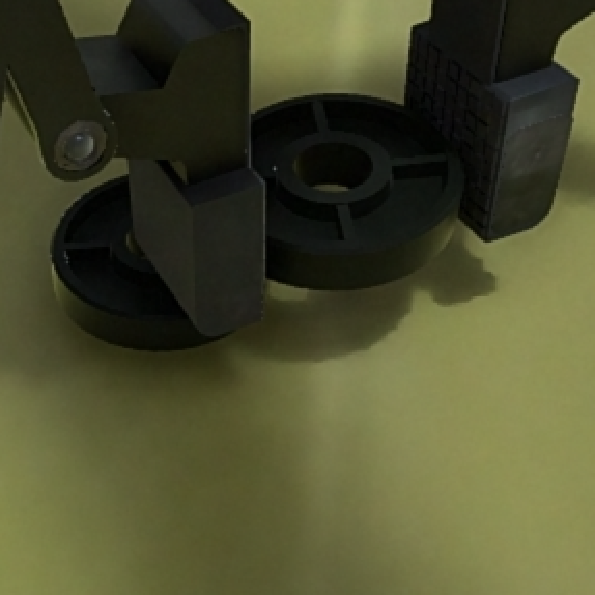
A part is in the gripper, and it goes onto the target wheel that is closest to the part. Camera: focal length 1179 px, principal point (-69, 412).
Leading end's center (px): (328, 208)
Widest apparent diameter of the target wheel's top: 227 px
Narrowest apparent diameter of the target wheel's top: 152 px
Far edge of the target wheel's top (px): (169, 166)
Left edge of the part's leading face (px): (206, 207)
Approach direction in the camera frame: [0.15, 0.63, 0.76]
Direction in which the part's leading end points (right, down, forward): [0.17, 0.62, 0.76]
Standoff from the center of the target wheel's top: 6 mm
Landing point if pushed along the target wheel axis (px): (323, 247)
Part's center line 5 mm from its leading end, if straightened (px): (332, 174)
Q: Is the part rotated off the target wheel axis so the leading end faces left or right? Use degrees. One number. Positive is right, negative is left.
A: 1
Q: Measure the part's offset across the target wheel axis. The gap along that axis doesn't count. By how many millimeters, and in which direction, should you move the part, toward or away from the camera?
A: 1 mm away from the camera
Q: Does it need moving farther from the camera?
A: Yes.
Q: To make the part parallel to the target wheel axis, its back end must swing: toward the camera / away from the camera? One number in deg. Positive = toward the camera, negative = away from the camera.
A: -1
